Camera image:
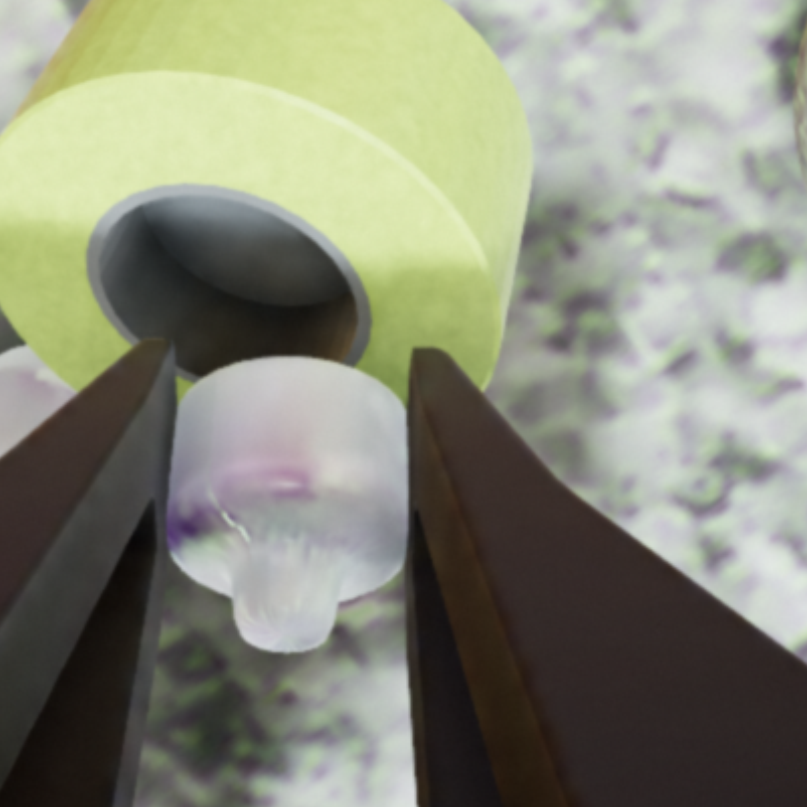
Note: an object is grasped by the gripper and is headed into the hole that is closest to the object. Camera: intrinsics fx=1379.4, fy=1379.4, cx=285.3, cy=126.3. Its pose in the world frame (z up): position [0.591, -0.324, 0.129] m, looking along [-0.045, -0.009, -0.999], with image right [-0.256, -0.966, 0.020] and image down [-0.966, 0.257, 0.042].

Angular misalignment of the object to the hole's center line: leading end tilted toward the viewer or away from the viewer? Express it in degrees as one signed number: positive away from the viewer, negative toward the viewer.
-0.9
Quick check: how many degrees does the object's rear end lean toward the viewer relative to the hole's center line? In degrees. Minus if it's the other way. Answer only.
-0.9
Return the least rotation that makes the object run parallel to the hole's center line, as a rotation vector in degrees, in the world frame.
[-8, 6, -8]
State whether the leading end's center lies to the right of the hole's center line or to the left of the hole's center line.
right
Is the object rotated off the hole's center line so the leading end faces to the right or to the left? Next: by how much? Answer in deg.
left, 13.2°
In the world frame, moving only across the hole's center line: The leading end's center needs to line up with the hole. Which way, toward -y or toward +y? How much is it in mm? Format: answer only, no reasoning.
+y, 8.3 mm
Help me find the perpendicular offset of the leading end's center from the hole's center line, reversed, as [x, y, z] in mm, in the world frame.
[6.3, 8.3, -0.4]
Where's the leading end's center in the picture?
(292, 424)
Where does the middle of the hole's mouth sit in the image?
(226, 297)
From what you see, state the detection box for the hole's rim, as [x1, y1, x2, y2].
[99, 195, 358, 389]
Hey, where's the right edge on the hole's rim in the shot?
(353, 344)
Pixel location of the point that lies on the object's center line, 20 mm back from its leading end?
(284, 624)
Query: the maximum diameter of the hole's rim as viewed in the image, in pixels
269 px
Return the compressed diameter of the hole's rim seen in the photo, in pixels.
178 px
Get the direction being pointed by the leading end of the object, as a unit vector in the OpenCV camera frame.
[0.04, -0.69, 0.73]
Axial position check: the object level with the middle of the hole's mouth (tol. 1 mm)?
no
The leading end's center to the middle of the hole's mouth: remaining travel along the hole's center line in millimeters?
11.6 mm
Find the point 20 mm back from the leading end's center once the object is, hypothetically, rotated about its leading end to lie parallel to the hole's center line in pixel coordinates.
(232, 609)
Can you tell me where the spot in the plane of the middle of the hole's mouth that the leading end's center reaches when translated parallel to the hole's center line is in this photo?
(321, 336)
